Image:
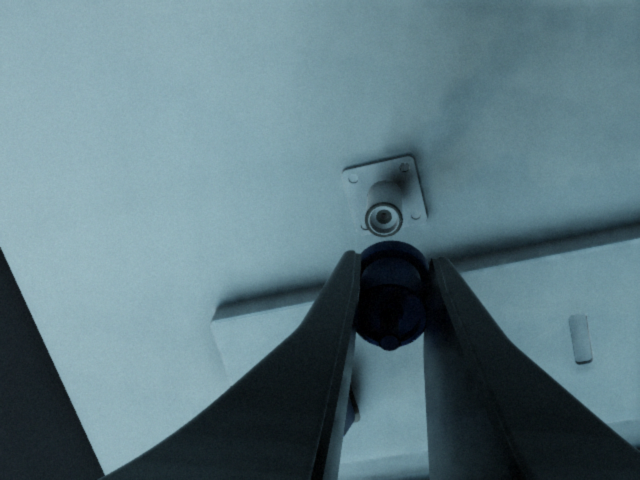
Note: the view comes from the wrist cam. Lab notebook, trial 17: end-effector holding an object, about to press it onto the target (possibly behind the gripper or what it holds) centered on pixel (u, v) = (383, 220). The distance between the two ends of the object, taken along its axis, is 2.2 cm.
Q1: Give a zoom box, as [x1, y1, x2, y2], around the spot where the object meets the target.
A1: [290, 140, 510, 360]
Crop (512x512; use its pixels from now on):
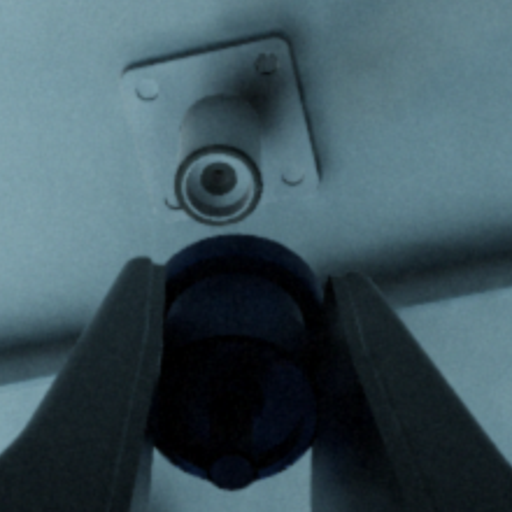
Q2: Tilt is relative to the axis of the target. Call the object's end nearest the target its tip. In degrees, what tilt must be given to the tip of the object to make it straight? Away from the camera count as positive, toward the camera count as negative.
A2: +6°
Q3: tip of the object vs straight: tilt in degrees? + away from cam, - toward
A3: -6°
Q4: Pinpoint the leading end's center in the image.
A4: (235, 307)
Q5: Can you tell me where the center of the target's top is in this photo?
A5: (218, 187)
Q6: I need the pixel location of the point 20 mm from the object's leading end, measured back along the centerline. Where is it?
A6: (232, 453)
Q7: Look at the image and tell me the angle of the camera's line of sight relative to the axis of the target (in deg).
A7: 22°
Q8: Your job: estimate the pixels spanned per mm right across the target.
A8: 10.5
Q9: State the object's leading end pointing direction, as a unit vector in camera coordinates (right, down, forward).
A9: [0.09, -0.49, 0.87]
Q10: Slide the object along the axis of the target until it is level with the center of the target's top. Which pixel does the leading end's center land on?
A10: (237, 187)
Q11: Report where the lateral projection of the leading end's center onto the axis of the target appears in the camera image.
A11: (212, 307)
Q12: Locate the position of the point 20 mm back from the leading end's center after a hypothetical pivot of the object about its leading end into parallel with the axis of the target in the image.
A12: (233, 429)
